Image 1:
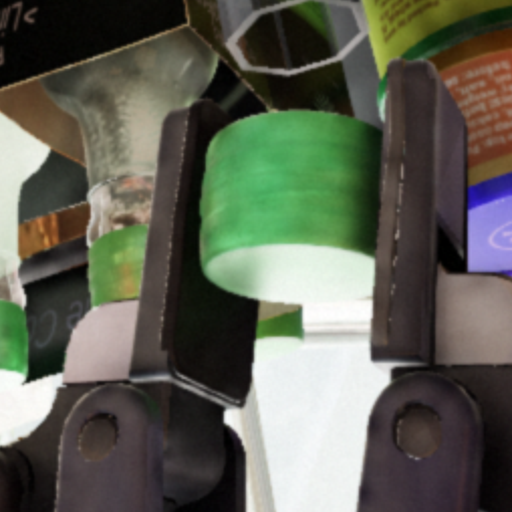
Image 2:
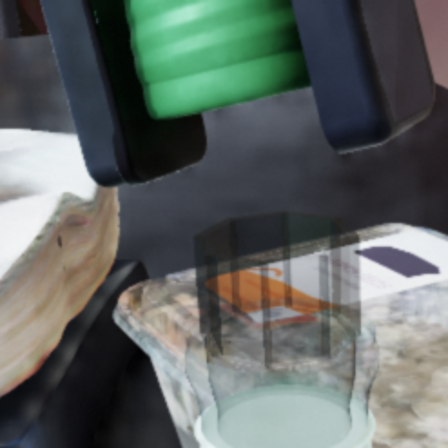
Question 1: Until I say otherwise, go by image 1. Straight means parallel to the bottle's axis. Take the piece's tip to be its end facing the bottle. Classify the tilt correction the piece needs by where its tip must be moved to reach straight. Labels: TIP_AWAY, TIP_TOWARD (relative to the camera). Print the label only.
TIP_TOWARD

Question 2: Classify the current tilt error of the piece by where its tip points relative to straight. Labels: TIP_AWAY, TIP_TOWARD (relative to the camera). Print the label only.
TIP_AWAY

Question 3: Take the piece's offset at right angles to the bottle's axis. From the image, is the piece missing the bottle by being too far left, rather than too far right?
Yes

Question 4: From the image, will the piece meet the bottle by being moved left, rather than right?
No

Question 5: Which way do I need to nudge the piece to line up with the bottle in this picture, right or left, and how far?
Right, 2.7 mm

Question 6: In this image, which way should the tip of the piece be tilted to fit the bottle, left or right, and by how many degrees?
Left, 13 degrees

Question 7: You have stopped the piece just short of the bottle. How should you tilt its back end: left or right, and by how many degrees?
Right, 13°

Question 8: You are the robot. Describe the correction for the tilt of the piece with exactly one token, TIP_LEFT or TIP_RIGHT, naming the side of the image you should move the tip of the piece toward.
TIP_LEFT
